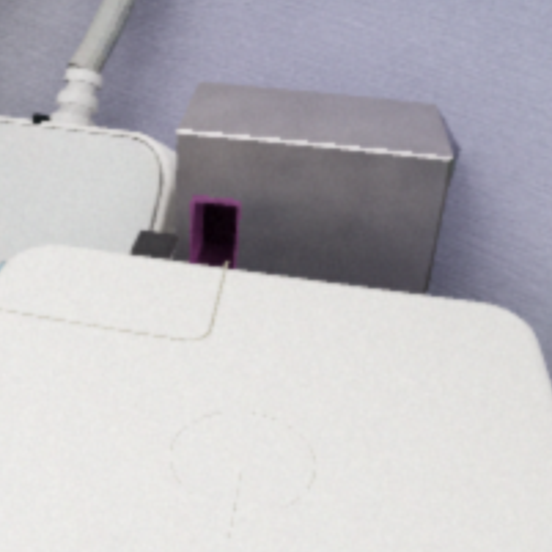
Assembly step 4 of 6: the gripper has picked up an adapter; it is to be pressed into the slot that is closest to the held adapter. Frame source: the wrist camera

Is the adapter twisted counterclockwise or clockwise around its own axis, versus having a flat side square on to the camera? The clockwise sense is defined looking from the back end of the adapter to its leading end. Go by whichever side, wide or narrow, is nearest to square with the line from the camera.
Counterclockwise
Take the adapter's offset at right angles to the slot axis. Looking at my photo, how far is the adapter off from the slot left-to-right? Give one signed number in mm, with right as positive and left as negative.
-8 mm
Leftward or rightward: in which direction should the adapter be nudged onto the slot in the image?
Rightward
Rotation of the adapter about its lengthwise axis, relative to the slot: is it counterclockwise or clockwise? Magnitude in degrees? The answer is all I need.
2 degrees clockwise
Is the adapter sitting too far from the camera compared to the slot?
Yes
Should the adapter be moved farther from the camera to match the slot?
No
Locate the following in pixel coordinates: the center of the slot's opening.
(213, 244)
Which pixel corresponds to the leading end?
(156, 268)
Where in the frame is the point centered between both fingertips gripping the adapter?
(218, 498)
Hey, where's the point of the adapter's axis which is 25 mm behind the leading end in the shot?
(121, 359)
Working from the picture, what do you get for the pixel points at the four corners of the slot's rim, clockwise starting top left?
(194, 201), (237, 206), (231, 285), (190, 280)
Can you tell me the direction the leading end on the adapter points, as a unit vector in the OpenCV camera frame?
[0.26, -0.43, 0.87]
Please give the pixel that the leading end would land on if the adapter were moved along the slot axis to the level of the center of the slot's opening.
(164, 249)
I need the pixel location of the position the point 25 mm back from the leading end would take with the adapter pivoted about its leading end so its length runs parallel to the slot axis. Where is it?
(120, 361)
